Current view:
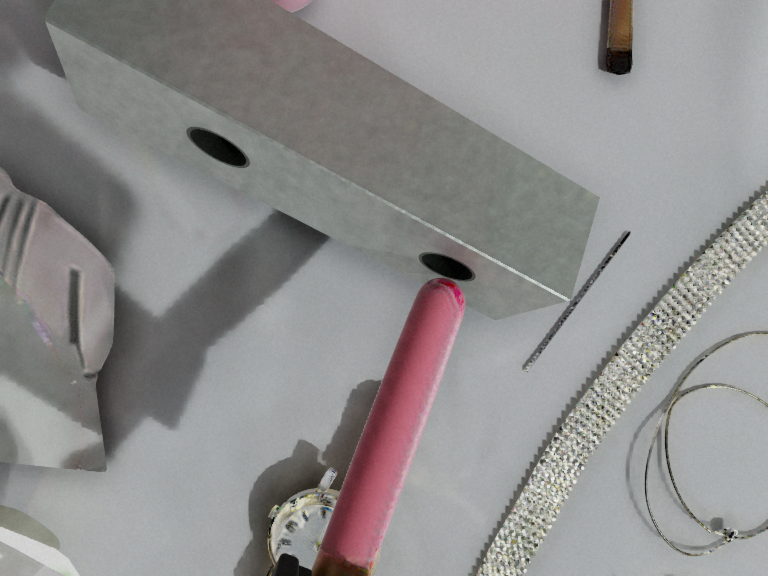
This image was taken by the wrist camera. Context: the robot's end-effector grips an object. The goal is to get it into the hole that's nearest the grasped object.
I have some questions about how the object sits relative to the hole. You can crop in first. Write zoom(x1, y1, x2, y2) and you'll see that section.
zoom(330, 220, 600, 490)
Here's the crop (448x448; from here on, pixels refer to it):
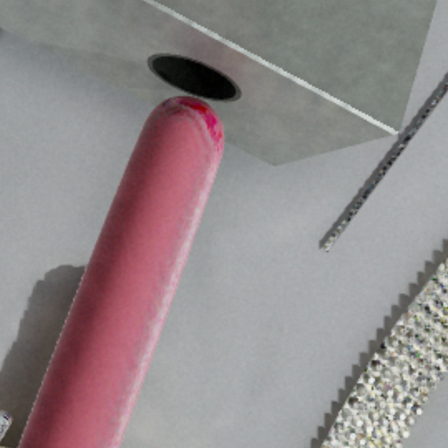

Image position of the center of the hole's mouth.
(193, 78)

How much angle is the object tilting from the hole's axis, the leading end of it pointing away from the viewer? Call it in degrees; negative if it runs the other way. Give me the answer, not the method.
2

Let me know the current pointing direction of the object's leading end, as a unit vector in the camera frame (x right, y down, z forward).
[0.36, -0.87, 0.34]

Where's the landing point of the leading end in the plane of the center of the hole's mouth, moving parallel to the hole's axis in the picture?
(202, 86)

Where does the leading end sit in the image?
(196, 101)

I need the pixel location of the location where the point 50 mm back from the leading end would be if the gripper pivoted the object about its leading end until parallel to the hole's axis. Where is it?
(82, 412)

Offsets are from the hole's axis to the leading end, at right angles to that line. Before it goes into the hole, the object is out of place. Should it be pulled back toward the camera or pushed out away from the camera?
Pulled back

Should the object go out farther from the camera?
No

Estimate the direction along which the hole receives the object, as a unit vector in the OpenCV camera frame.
[0.36, -0.88, 0.31]

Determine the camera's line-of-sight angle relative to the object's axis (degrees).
67°
